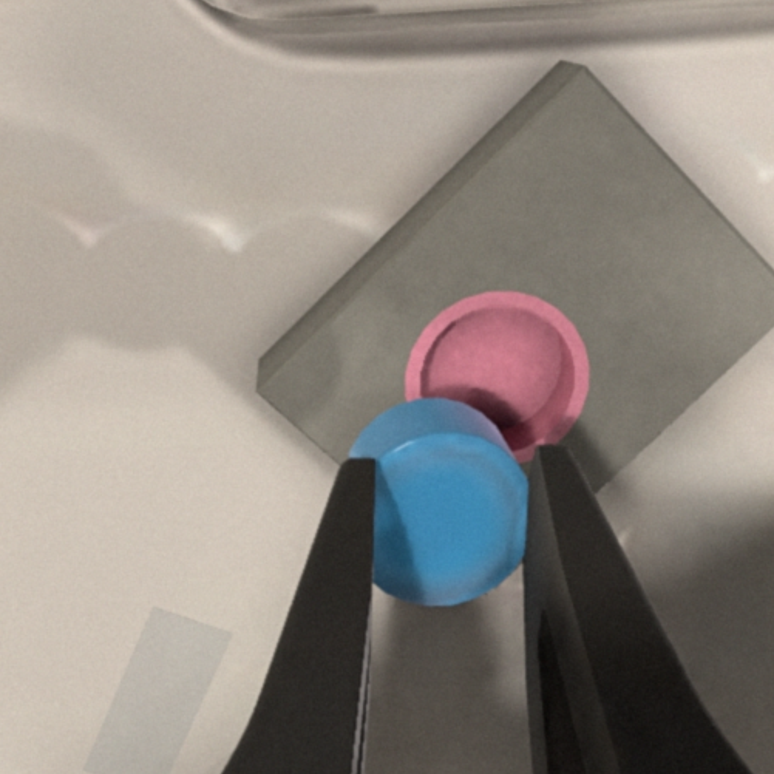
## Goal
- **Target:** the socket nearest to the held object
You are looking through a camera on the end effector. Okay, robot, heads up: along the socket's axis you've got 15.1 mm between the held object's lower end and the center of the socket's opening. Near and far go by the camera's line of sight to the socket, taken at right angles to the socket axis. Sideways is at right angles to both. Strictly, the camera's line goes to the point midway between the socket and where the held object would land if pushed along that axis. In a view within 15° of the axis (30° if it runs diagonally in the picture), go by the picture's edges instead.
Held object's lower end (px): [427, 475]
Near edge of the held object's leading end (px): [396, 401]
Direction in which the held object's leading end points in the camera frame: [-0.11, -0.21, 0.97]
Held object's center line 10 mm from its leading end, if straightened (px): [439, 517]
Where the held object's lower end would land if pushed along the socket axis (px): [412, 423]
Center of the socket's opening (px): [497, 381]
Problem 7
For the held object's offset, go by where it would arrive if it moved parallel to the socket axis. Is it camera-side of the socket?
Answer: No.
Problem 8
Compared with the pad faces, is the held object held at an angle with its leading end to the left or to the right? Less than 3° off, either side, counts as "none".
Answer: Left
